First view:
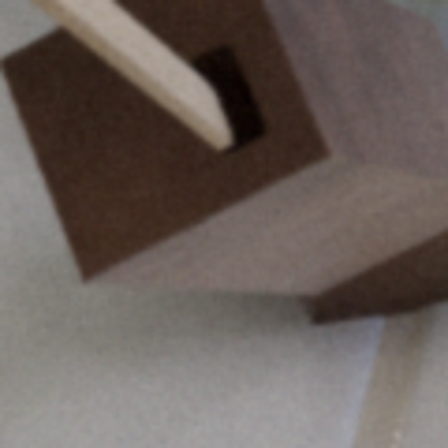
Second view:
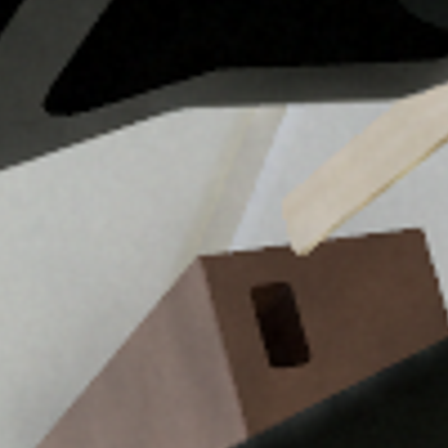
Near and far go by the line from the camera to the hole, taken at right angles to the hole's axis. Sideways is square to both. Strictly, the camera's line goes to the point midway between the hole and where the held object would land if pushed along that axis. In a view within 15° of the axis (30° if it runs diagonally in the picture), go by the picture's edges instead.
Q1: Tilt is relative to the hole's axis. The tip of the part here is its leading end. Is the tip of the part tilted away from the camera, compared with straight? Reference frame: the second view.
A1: Yes
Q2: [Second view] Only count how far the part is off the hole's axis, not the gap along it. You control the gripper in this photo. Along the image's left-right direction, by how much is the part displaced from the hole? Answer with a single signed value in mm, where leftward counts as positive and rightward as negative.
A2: +4.5 mm
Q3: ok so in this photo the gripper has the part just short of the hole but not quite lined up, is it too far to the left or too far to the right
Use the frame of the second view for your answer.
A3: too far to the left
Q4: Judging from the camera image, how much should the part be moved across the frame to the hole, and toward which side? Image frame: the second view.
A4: 4.5 mm toward the right
